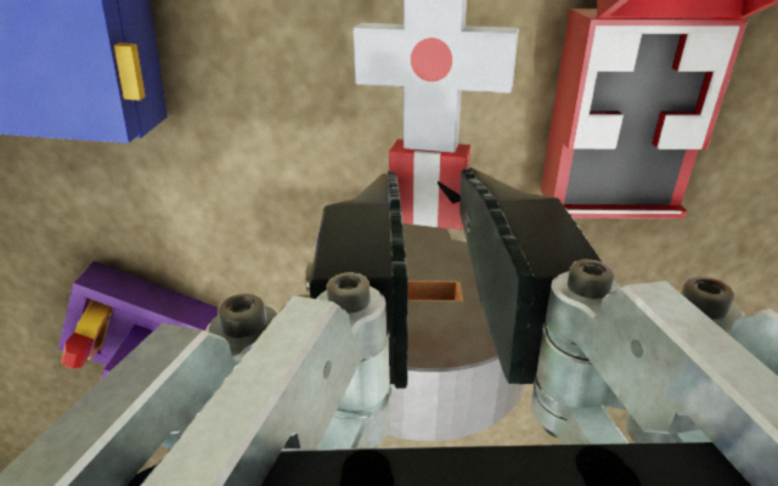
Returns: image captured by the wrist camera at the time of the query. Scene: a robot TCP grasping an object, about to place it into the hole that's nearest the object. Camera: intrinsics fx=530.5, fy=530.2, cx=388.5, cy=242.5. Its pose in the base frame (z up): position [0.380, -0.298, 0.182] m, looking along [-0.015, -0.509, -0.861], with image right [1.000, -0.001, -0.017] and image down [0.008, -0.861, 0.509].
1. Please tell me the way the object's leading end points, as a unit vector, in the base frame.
[0.01, -1.00, -0.02]

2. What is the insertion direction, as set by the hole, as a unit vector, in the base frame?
[0.00, -1.00, 0.00]

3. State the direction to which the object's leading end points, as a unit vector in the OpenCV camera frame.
[0.01, 0.85, 0.52]

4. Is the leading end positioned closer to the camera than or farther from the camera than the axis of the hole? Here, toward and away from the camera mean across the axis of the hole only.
Closer

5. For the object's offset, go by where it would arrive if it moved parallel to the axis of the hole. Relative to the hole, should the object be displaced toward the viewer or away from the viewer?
Away from the viewer

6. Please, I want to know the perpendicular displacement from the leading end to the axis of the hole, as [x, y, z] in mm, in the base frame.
[0.4, 0.0, -7.5]

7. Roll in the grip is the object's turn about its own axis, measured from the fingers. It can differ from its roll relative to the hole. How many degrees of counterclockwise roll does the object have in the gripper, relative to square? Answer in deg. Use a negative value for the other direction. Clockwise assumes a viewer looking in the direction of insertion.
-14.4

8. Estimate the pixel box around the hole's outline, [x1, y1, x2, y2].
[392, 281, 459, 300]

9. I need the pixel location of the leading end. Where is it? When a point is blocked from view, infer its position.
(428, 218)

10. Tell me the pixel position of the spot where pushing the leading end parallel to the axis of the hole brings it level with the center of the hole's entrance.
(424, 306)

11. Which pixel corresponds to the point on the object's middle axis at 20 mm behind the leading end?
(430, 143)

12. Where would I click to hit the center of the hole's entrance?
(425, 290)

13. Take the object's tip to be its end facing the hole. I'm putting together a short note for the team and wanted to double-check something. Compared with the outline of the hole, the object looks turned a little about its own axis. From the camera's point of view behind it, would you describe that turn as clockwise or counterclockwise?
Clockwise
